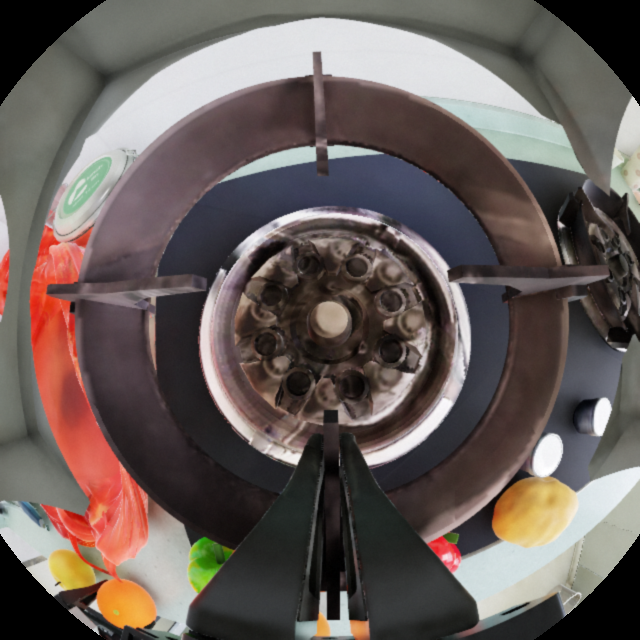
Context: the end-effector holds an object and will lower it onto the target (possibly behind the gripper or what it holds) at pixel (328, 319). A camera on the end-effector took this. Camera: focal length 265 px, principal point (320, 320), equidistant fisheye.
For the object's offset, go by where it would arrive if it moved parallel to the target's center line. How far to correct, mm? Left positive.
1.1 mm

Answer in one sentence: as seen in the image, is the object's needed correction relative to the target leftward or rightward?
Its needed correction is leftward.

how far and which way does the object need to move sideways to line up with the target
1.1 mm left

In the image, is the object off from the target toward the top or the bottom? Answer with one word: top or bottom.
bottom

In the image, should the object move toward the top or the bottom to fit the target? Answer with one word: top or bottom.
top

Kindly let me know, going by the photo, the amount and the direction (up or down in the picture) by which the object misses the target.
Down, 4.4 mm

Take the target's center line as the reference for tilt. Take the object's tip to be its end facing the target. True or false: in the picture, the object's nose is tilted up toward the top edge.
True

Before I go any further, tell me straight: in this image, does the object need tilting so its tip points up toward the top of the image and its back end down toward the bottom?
No
